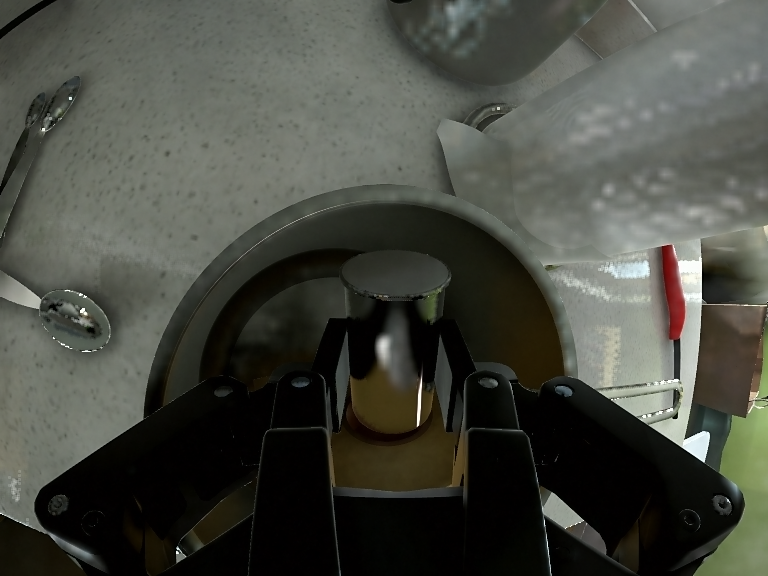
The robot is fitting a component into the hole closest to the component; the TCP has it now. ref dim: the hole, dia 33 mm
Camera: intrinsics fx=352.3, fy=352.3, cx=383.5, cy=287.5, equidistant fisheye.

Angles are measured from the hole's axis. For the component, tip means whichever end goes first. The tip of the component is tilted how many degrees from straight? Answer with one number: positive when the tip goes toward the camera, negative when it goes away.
-4°
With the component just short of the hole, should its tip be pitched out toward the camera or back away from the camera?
Out toward the camera
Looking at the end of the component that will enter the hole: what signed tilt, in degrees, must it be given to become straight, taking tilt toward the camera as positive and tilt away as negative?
4°
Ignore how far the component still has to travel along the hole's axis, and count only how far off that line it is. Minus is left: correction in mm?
-2.1 mm
